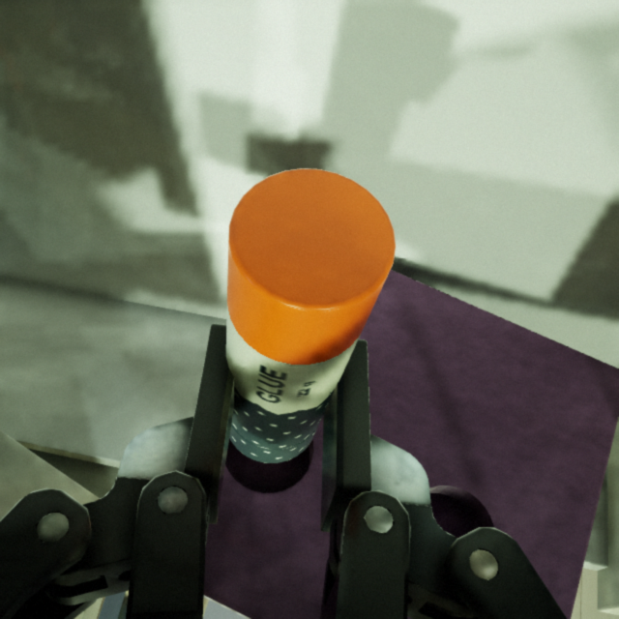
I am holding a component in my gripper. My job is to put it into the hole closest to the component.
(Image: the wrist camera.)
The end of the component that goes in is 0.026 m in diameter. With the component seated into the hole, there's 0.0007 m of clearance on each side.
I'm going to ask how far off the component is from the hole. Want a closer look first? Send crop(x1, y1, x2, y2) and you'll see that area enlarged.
crop(130, 200, 430, 500)
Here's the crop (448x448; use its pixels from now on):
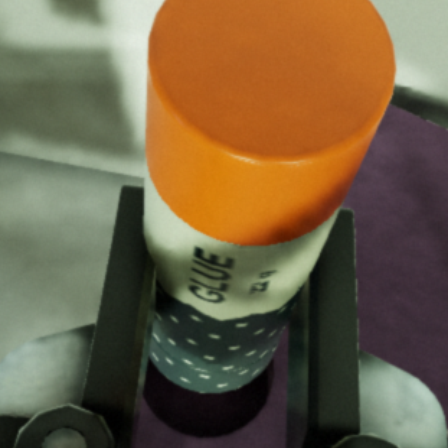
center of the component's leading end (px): (211, 325)
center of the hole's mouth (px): (206, 368)
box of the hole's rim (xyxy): [138, 303, 273, 437]
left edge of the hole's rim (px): (137, 366)
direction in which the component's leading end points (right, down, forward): [-0.11, 0.45, 0.89]
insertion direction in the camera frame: [-0.10, 0.44, 0.89]
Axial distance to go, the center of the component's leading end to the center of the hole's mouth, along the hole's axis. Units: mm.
Unclear from nearly end-on: probably 4 to 26 mm. A side view would help.
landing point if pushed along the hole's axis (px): (207, 350)
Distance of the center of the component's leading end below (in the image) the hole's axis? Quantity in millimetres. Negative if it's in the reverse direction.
-4
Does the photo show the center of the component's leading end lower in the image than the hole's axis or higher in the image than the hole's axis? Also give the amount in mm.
higher, 4 mm
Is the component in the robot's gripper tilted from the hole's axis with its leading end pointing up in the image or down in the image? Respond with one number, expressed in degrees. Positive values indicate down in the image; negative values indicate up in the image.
1
